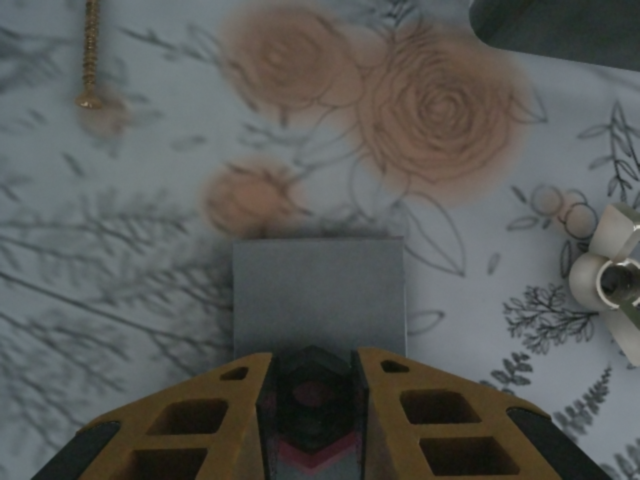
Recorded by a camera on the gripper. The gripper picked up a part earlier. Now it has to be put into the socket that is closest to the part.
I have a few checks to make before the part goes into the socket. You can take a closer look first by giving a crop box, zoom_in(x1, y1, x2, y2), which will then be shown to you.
zoom_in(130, 190, 420, 480)
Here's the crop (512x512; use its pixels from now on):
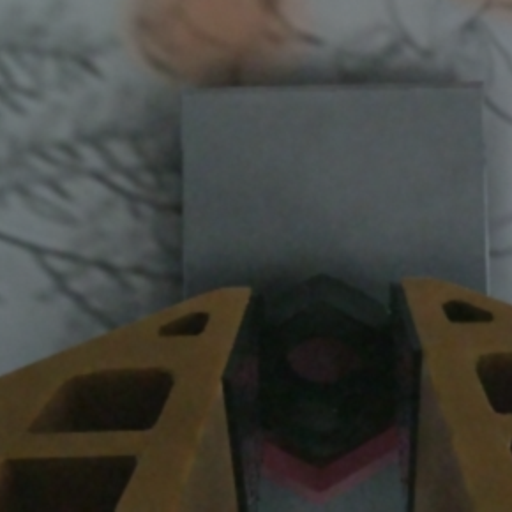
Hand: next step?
Swing the part's tail end 7 degrees towards the camera, pivoting on its leading end. Shift the part 8.4 mm away from the camera. Then slide it straight in.
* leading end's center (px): (323, 342)
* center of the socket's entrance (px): (317, 401)
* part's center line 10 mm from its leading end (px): (322, 380)
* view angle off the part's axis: 25 degrees
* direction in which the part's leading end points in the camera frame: [-0.01, -0.11, 0.99]
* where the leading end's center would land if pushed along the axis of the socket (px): (323, 339)
